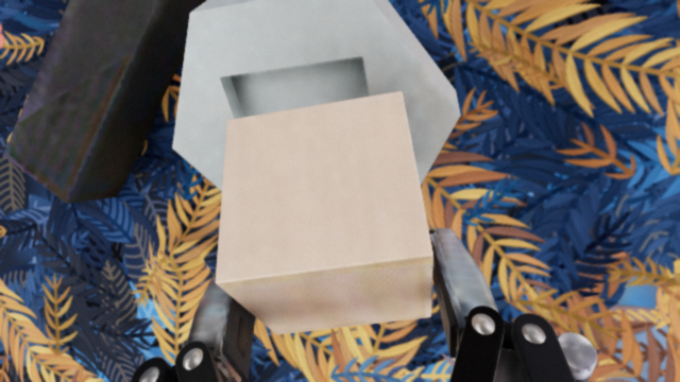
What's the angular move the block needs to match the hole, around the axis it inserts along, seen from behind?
2.3 degrees counterclockwise
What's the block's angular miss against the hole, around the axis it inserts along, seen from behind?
2.3 degrees clockwise
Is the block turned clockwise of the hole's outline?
Yes.
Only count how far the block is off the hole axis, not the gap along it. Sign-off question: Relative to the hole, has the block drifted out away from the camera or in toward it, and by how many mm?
In toward the camera, 9.1 mm
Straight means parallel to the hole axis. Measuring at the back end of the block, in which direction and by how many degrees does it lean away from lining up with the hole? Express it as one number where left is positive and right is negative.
-16.7°
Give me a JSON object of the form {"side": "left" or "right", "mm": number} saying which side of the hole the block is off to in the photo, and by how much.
{"side": "right", "mm": 11.8}
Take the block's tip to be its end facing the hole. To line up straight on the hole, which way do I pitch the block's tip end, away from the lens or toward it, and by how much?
Away from the lens, 18.7°
